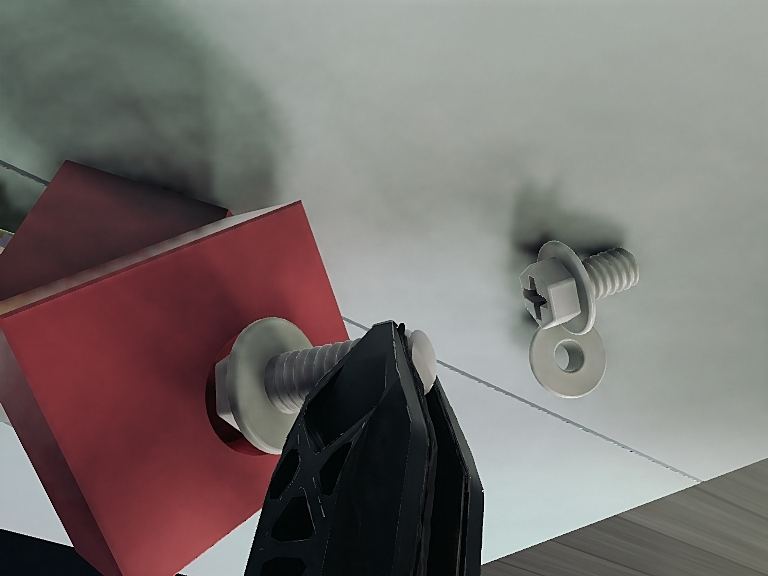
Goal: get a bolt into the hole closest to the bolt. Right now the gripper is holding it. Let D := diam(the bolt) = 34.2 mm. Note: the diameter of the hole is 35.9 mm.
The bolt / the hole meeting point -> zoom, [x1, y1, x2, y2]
[50, 90, 490, 530]
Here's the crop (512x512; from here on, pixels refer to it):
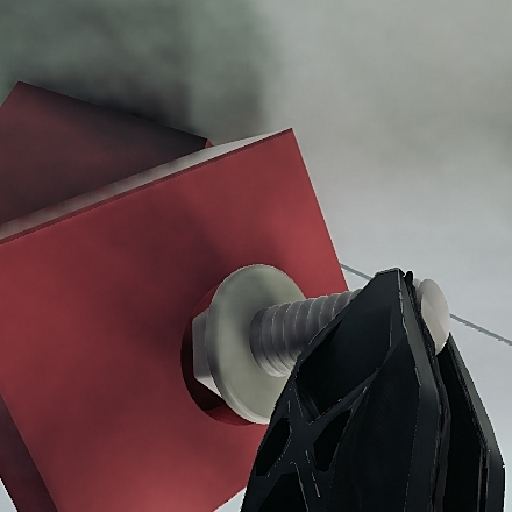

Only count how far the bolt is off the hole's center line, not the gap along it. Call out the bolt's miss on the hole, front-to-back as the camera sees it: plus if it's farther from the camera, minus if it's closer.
-10 mm

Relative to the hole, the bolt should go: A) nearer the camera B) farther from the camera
B

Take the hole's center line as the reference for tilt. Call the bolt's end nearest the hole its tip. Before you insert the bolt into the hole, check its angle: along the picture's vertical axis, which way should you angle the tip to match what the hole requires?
Up

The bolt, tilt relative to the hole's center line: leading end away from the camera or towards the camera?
towards

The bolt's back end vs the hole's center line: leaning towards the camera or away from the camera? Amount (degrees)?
away, 14 degrees
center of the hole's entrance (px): (249, 349)
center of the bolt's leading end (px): (225, 349)
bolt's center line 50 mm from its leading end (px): (417, 317)
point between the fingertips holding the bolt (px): (415, 301)
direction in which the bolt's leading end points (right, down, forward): [-0.85, 0.20, 0.49]
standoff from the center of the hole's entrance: 6 mm
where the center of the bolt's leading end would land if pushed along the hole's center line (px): (212, 347)
